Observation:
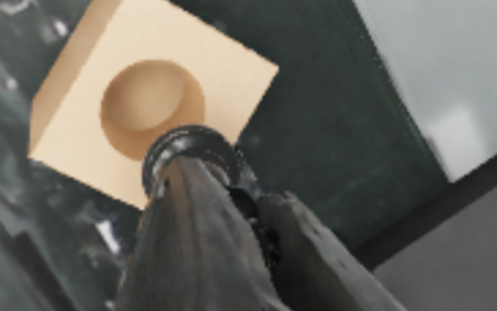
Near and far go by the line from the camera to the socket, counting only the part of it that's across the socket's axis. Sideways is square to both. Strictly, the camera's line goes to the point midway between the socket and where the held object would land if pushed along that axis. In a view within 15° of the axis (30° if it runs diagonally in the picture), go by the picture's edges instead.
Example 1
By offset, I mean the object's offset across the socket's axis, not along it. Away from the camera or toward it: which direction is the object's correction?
Toward the camera.

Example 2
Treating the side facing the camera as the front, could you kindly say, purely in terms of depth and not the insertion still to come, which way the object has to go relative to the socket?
Toward the front
